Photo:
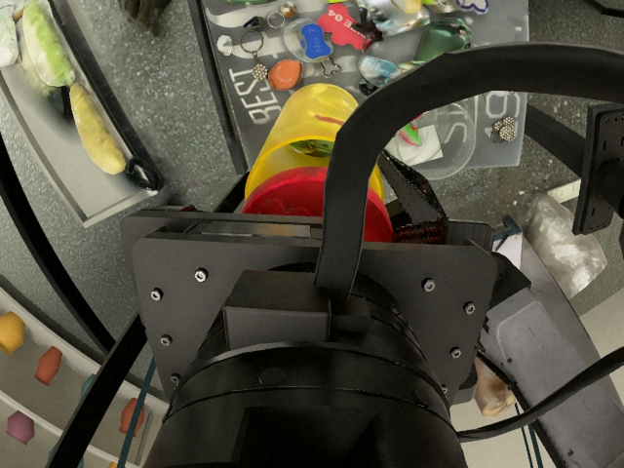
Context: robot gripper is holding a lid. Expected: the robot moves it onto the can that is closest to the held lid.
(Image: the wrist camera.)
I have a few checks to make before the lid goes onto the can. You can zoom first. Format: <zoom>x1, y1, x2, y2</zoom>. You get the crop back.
<zoom>200, 60, 440, 300</zoom>
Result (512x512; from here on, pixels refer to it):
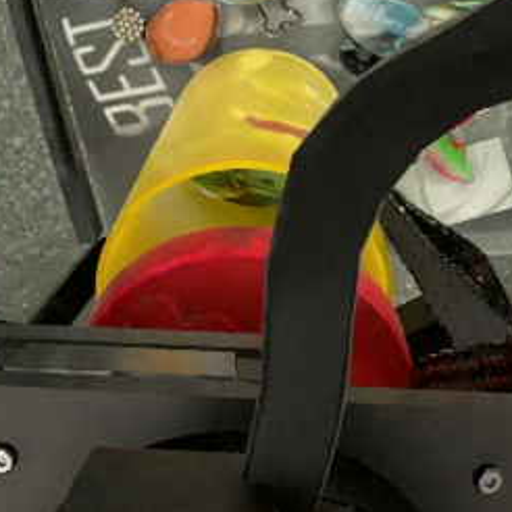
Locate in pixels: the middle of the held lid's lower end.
(243, 376)
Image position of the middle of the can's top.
(244, 304)
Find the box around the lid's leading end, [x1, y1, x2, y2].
[82, 226, 405, 487]
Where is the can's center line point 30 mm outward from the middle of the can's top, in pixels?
(240, 371)
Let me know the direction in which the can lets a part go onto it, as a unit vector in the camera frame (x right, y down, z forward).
[0.04, -0.61, 0.79]
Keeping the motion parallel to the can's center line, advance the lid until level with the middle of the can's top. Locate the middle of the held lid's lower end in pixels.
(245, 344)
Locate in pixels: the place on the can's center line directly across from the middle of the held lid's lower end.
(242, 334)
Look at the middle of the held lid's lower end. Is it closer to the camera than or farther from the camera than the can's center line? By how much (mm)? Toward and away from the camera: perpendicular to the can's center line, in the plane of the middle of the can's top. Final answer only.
Farther, 13 mm
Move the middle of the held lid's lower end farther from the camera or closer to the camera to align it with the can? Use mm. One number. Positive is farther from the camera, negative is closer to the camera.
-13
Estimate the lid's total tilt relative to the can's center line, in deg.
0.6 degrees
